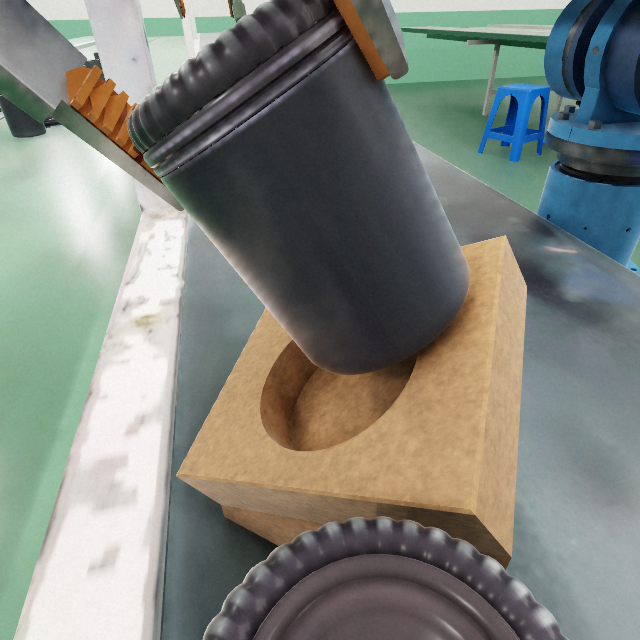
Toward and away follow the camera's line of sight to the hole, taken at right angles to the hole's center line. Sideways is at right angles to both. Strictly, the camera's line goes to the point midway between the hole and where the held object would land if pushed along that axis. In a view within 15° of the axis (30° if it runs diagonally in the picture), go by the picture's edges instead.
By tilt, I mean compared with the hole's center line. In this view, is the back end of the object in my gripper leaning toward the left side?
No
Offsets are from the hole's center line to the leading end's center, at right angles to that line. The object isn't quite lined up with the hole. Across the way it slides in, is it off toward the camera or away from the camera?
away
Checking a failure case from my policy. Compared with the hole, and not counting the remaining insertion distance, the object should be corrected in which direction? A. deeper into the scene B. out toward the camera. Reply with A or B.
B
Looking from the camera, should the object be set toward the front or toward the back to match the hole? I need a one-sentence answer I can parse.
It should be set toward the front.
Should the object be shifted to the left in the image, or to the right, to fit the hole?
It should be shifted to the left.
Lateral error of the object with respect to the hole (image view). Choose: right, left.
Right
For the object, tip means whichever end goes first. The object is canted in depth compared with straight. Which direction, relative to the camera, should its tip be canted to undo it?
Away from the camera
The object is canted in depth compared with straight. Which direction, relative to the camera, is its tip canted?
Toward the camera
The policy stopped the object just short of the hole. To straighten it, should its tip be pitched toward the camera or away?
Its tip should be pitched away from the camera.
